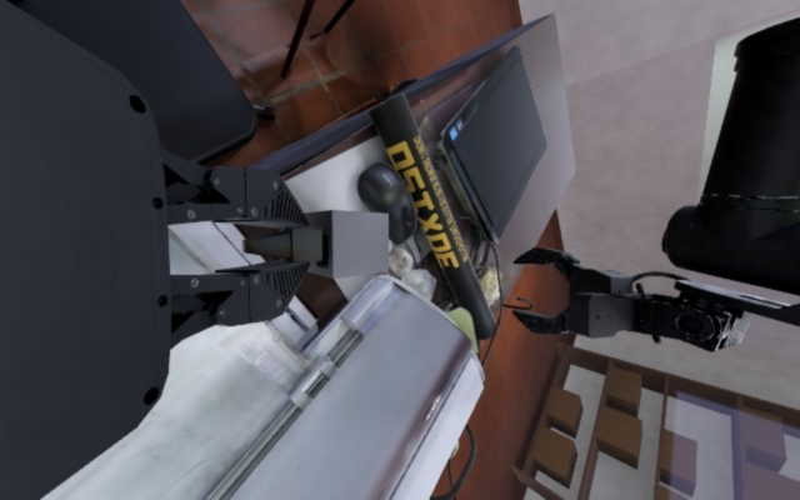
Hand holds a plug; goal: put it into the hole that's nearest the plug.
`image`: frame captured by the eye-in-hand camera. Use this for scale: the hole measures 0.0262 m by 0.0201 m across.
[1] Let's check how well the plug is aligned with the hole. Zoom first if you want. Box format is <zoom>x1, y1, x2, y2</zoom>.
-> <zoom>190, 160, 350, 320</zoom>
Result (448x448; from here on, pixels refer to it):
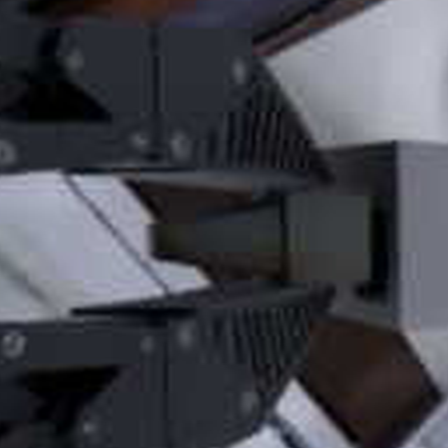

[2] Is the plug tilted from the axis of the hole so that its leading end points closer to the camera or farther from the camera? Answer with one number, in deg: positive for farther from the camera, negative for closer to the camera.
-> -4.0

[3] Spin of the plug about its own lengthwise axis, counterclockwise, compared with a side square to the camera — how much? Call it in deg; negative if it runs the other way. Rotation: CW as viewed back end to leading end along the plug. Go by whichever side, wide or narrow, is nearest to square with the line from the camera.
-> -5.1

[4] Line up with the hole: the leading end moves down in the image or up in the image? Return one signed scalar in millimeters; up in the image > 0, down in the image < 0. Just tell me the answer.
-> -6.1

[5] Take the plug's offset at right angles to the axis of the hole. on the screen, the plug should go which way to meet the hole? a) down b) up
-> a

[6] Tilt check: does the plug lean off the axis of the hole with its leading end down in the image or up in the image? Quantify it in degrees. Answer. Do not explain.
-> Up, 0.4 deg

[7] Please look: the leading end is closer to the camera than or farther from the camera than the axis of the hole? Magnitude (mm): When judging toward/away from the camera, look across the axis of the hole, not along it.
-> Closer, 3.8 mm
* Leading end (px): (356, 234)
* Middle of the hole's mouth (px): (369, 255)
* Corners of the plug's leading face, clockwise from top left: (343, 187), (369, 189), (370, 283), (344, 275)
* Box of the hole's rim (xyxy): [352, 208, 387, 306]
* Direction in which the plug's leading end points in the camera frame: [0.78, -0.05, 0.63]
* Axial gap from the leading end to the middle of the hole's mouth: 5.3 mm
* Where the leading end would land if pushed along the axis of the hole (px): (375, 233)
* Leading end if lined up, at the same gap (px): (351, 256)
